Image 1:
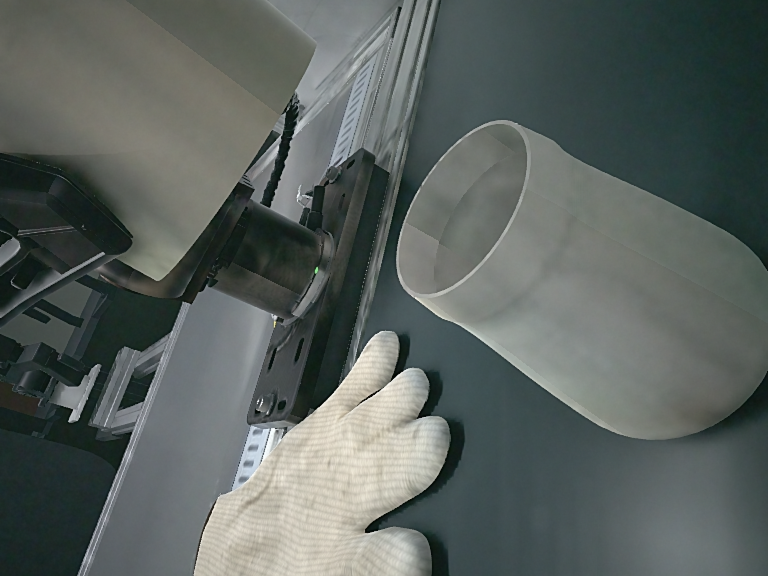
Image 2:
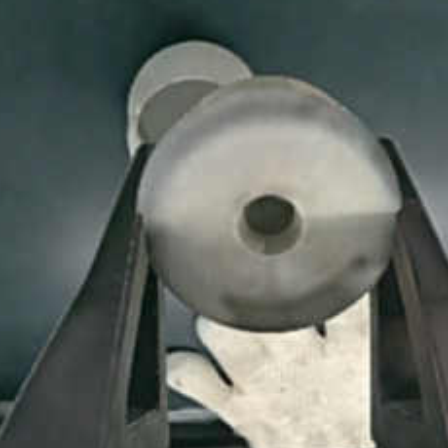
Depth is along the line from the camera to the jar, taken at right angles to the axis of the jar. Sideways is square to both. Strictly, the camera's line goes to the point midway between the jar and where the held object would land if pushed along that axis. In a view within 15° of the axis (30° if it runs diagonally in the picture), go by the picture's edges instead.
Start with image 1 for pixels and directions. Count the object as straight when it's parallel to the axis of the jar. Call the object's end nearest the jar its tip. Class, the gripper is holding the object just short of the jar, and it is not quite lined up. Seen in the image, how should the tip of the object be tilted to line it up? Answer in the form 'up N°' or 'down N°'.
up 6.4°

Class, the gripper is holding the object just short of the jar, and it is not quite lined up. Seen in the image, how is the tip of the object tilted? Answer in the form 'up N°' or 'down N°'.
down 6.4°

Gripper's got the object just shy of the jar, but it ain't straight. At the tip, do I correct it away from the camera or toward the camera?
Away

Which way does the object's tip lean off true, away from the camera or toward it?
Toward

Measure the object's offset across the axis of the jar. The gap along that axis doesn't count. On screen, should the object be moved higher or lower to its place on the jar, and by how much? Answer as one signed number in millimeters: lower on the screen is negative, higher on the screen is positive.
+13.7 mm

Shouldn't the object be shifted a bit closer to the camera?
No

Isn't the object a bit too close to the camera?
Yes
